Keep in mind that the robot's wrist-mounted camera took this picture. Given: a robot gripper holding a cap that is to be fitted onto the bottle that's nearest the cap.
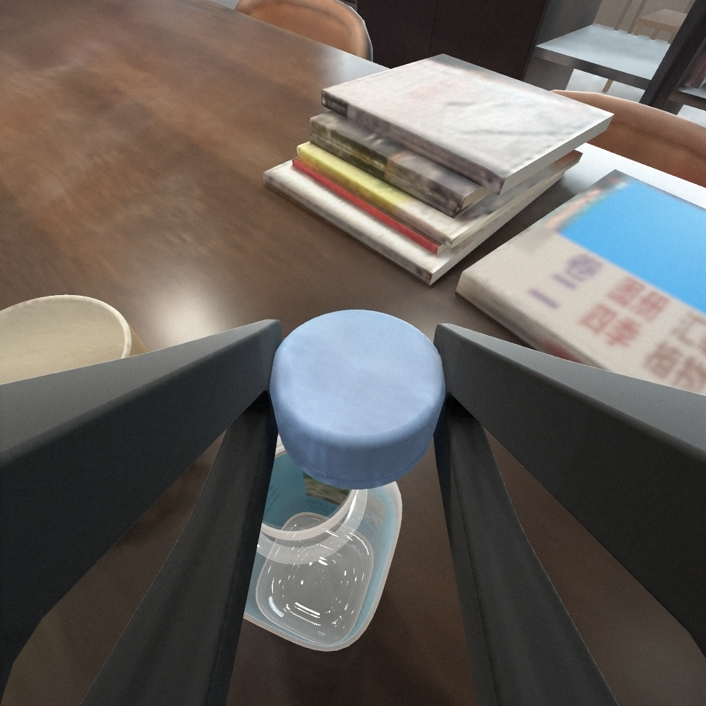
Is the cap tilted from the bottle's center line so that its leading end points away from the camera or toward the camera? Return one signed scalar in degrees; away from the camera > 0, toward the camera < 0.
-4
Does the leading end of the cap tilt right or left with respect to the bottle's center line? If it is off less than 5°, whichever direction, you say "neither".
neither
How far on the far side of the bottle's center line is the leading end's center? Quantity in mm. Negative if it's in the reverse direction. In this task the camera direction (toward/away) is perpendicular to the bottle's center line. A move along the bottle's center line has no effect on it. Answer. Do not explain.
+5
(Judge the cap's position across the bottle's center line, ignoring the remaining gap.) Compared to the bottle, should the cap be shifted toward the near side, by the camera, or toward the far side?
Toward the near side, 5 mm.
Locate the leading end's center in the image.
(355, 415)
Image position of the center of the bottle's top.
(296, 464)
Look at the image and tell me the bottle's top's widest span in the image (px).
132
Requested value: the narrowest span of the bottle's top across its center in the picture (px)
121
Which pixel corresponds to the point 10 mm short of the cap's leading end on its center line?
(357, 385)
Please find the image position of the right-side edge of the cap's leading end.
(431, 411)
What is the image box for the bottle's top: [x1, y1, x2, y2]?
[230, 408, 359, 532]
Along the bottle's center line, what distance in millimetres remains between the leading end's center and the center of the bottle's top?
10 mm
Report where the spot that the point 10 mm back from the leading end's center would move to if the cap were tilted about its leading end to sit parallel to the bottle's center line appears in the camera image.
(358, 389)
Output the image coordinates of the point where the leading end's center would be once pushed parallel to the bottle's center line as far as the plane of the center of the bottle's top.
(353, 438)
